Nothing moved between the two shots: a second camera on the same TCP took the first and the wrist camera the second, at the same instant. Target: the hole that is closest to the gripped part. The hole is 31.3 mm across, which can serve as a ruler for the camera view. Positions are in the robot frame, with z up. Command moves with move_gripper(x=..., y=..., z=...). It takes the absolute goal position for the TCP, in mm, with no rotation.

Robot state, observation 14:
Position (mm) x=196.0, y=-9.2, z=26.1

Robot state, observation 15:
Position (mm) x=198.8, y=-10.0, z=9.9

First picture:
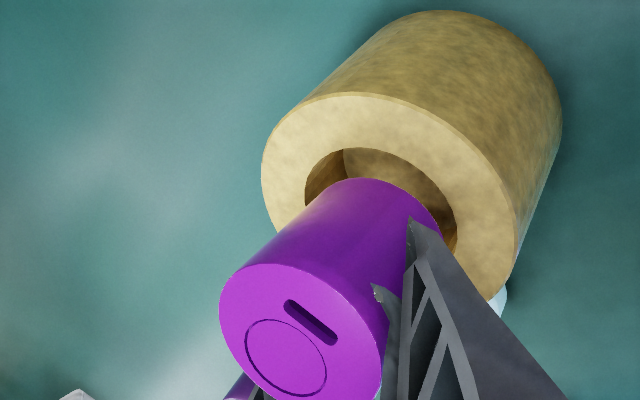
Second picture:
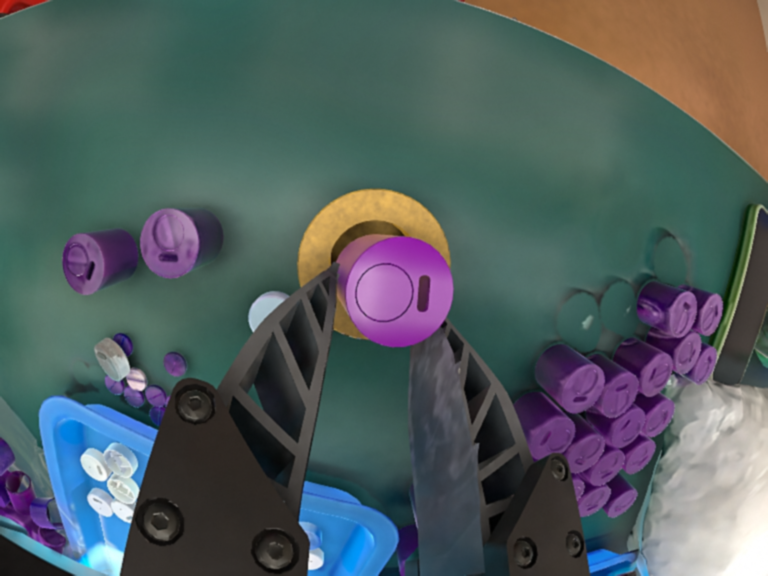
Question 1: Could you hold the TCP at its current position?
move_gripper(x=198.8, y=-10.0, z=9.9)
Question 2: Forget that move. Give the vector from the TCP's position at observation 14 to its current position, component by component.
x=2.8, y=-0.8, z=-16.2
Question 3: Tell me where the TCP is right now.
x=198.8, y=-10.0, z=9.9
